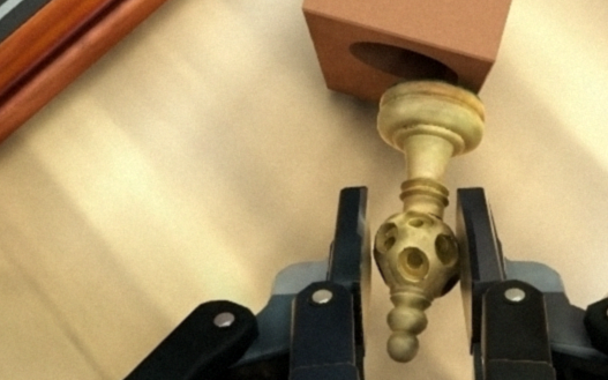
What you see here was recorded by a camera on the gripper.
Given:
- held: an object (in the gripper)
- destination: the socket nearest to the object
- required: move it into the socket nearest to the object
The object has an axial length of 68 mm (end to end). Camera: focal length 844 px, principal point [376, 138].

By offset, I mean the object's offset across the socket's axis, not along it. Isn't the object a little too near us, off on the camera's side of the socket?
No

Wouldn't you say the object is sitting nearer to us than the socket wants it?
No

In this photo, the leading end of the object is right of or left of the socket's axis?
right

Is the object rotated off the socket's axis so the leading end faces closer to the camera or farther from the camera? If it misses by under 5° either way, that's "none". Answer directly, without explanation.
farther

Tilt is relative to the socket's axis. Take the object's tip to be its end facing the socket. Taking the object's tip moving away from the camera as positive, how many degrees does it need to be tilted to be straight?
-16.8°

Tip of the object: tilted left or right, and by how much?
Left by 7.6°

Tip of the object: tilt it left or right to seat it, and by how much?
Right by 7.6°

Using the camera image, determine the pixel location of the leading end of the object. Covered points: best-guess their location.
[432, 104]

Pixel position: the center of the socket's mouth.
[402, 63]

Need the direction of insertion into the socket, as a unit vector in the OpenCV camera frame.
[0.28, -0.95, 0.15]

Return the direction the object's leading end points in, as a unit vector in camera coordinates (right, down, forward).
[0.13, -0.89, 0.43]

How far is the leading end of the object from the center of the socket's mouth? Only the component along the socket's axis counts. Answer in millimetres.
5.2 mm

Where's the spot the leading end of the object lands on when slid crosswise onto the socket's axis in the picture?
[396, 83]

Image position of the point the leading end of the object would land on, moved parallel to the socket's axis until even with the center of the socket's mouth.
[438, 85]
